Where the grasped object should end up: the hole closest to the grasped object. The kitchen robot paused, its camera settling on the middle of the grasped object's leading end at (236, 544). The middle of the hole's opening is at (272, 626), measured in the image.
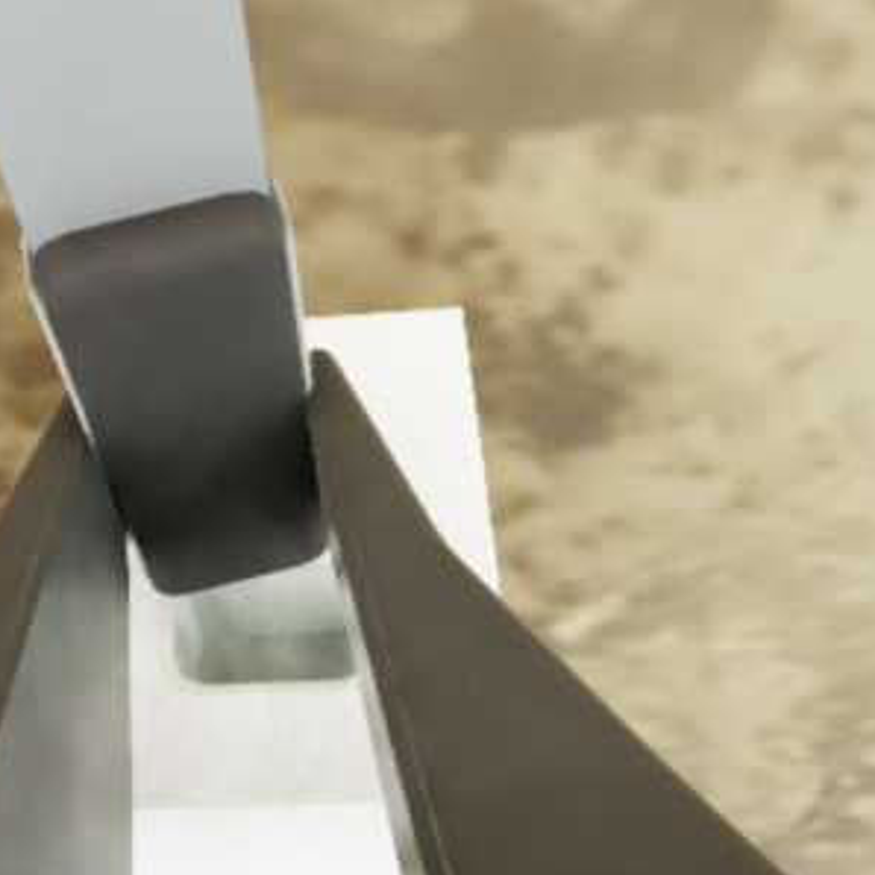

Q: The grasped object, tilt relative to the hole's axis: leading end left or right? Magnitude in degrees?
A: Left, 0.2°

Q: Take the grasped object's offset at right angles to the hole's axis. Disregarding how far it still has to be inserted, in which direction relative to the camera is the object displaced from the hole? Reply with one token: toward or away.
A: away

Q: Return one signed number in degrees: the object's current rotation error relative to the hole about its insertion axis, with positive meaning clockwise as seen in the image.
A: -12.2

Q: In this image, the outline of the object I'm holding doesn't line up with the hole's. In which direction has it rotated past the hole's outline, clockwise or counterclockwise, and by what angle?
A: Counterclockwise, 12.2°.

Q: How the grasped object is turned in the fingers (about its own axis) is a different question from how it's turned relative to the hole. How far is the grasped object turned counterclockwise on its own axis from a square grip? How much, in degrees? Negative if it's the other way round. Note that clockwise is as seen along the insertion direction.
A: 6.8
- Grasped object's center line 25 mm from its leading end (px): (204, 422)
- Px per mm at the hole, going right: 9.5
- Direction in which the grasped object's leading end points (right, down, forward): [0.14, 0.61, 0.78]
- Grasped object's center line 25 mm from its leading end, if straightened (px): (202, 421)
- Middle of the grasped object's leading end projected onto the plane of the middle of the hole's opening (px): (241, 563)
